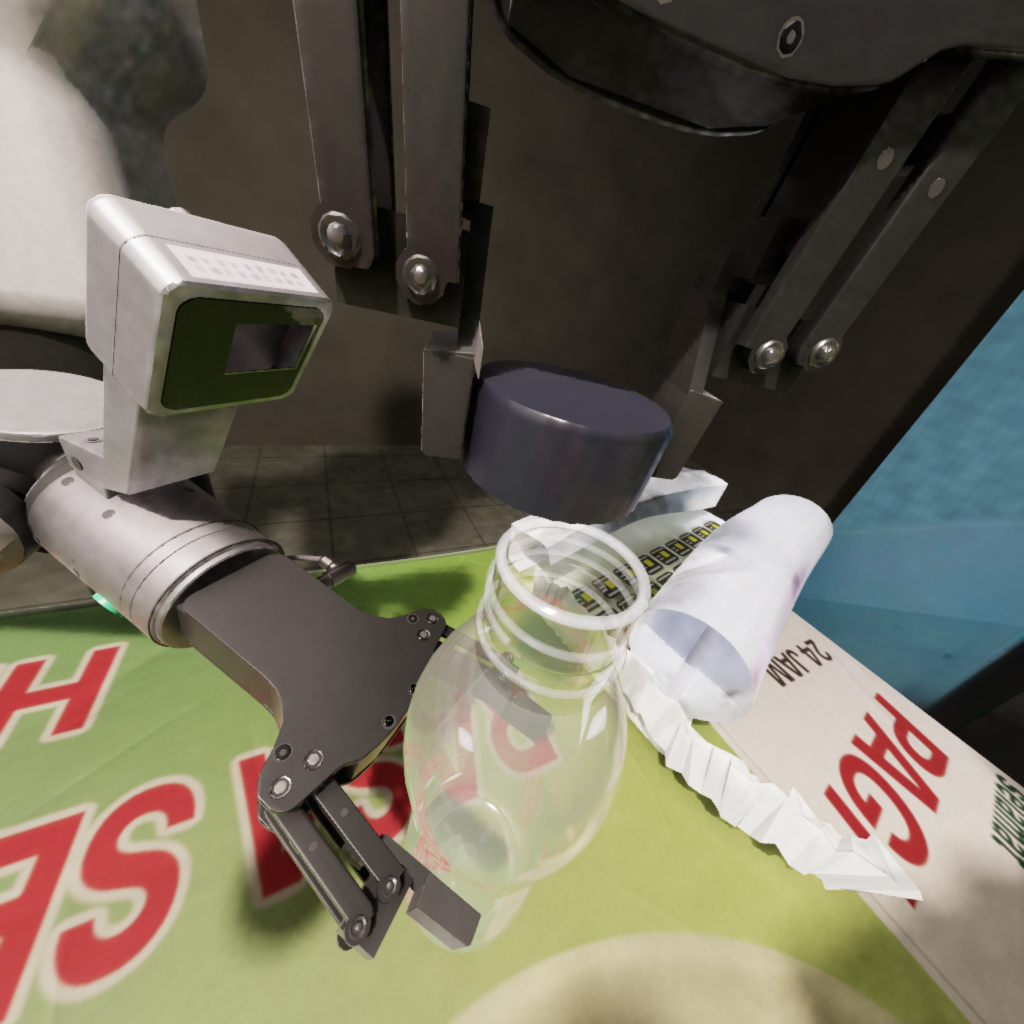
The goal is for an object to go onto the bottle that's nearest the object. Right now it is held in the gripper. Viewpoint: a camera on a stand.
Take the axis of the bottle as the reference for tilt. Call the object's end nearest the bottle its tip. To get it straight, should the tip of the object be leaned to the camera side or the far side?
Lean it 2° to the camera side.
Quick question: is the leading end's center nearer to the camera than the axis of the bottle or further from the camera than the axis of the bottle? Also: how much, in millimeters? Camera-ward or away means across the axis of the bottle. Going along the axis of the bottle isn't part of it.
Further, 12 mm
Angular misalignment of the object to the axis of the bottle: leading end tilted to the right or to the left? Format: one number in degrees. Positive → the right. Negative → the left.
-2
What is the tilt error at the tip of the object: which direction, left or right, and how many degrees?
Left, 2°
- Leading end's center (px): [550, 468]
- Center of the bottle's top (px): [574, 559]
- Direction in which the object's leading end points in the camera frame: [-0.21, 0.80, 0.57]
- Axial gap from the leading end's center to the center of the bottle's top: 13 mm
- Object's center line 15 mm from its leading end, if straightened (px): [569, 403]
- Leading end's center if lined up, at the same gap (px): [593, 508]
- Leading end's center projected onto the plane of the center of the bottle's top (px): [537, 516]
